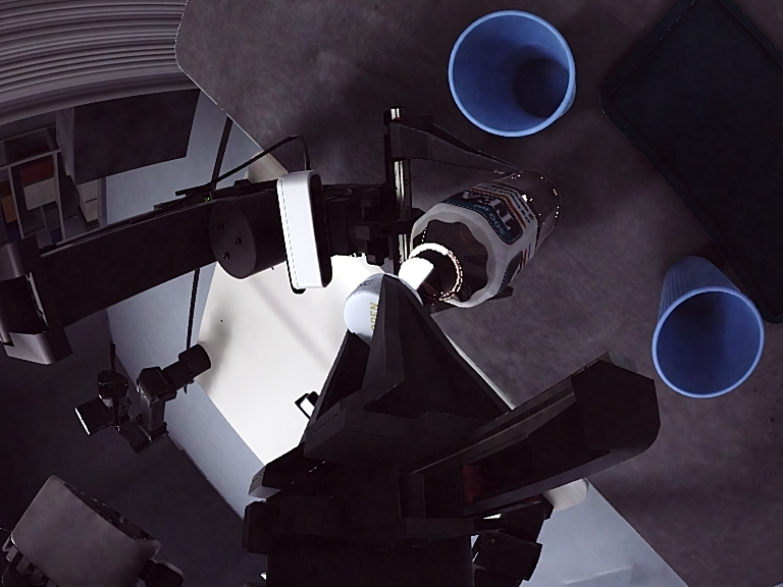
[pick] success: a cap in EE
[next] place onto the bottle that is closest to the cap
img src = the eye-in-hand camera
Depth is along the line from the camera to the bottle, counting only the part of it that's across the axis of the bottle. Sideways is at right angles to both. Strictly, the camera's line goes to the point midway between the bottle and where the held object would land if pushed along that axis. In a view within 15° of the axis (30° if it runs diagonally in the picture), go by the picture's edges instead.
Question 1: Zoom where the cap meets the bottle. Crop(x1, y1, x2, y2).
crop(340, 190, 490, 340)
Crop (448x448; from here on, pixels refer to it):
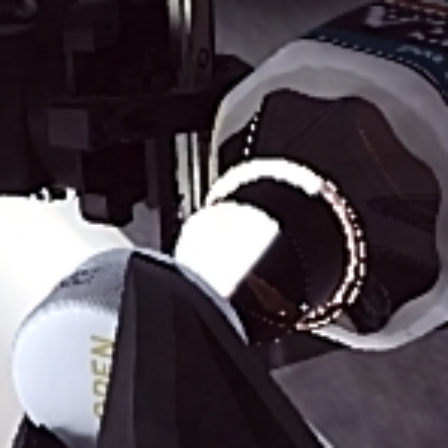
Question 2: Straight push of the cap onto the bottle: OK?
Not yet. Tilt the cap's back end 10.0° toward the top of the picture, pivoting on its leading end. Then push it straight on.
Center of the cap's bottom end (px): (152,340)
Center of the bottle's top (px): (238,274)
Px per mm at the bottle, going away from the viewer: 5.0
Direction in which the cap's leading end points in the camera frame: [0.42, -0.50, 0.76]
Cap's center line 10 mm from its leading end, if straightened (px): (111,369)
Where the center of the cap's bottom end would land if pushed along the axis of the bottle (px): (240,277)
